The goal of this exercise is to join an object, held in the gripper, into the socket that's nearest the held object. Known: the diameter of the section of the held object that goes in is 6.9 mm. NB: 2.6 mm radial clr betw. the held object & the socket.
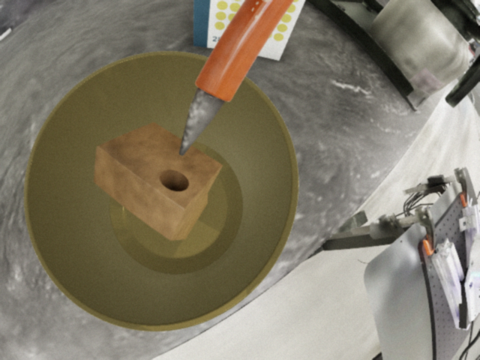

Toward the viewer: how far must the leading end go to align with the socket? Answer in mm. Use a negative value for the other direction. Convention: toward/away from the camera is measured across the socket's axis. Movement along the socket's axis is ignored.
-5

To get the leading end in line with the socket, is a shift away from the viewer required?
Yes

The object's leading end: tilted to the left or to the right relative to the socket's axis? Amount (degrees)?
3° left

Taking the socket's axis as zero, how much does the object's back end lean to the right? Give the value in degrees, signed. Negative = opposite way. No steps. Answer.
3

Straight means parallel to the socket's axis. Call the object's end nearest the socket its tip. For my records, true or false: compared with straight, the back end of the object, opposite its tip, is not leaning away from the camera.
False

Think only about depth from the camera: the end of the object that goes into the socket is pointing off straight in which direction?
Toward the camera
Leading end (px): (180, 155)
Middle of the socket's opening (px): (174, 180)
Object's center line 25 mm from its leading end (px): (216, 84)
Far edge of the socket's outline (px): (177, 171)
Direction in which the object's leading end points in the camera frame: [-0.49, 0.79, 0.37]
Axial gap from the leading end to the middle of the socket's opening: 15 mm
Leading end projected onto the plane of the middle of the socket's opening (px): (168, 187)
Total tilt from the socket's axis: 9°
